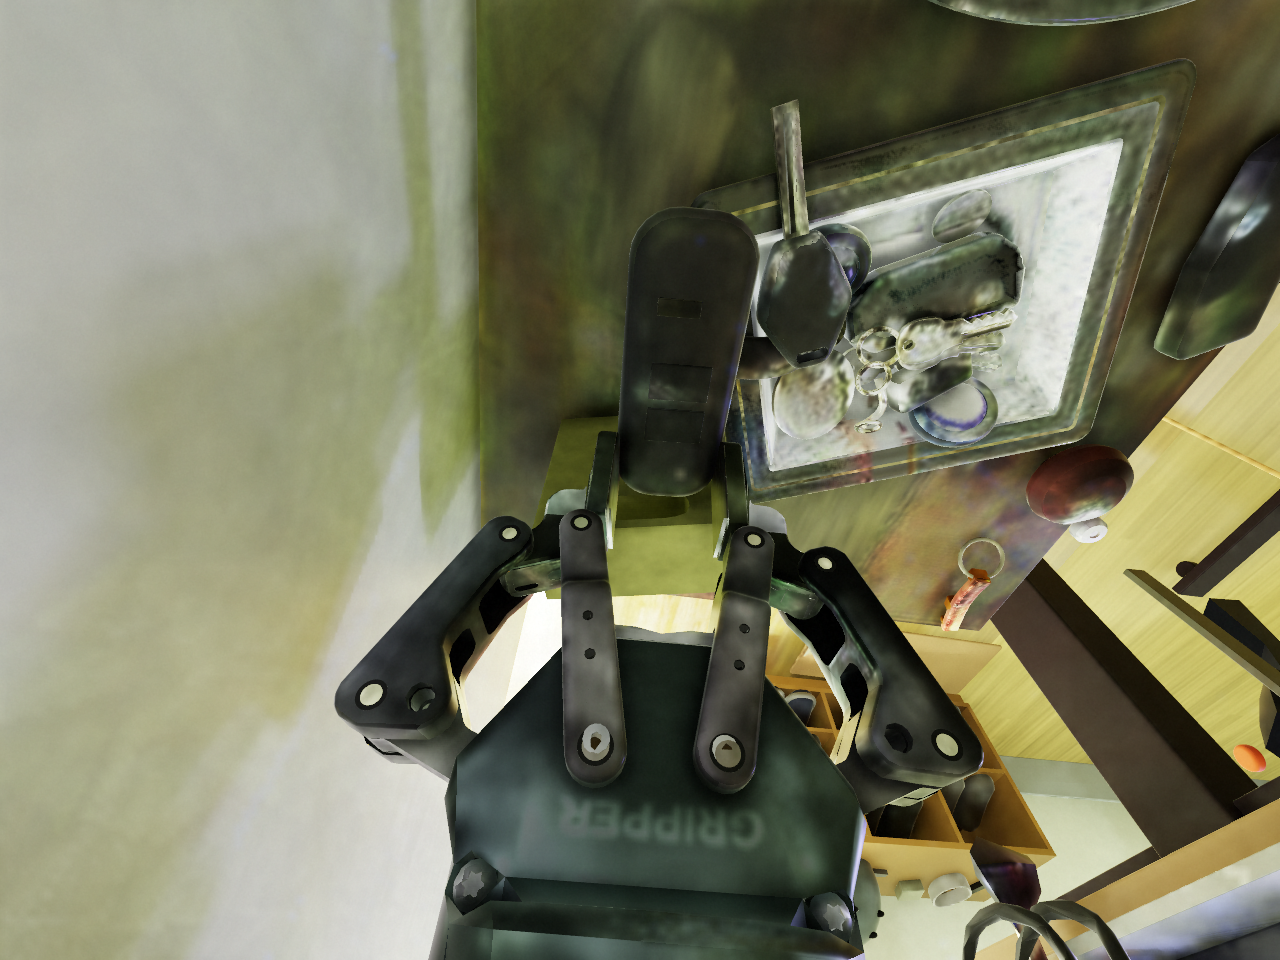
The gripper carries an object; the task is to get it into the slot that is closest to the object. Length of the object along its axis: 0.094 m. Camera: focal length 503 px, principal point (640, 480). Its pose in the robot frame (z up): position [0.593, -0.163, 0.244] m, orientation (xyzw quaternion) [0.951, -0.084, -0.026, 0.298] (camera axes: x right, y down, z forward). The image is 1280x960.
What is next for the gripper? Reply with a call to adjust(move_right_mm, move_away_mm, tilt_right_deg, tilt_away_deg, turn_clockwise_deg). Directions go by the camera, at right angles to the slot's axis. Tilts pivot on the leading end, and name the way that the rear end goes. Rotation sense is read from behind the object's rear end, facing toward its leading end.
adjust(-9.0, 0.9, -8, 2, 0)
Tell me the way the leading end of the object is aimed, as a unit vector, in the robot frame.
[-0.25, -0.97, -0.03]
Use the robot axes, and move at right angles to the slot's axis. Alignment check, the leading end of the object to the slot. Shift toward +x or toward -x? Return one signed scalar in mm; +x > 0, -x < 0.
-9.0
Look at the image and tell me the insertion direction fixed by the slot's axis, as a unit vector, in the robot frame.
[-0.11, -0.99, 0.00]
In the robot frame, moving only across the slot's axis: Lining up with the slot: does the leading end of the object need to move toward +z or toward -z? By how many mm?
0.7 mm -z
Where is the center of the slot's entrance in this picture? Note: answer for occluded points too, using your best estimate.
(639, 506)
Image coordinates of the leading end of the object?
(662, 491)
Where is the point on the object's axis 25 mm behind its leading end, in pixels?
(670, 433)
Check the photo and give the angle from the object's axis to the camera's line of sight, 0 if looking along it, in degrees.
53
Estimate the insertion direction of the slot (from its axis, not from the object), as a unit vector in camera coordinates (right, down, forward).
[0.06, 0.82, 0.57]
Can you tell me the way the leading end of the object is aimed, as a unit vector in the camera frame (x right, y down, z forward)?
[-0.08, 0.80, 0.59]
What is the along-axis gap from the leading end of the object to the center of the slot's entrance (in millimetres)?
7.3
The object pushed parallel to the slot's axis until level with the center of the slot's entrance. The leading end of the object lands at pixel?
(663, 506)
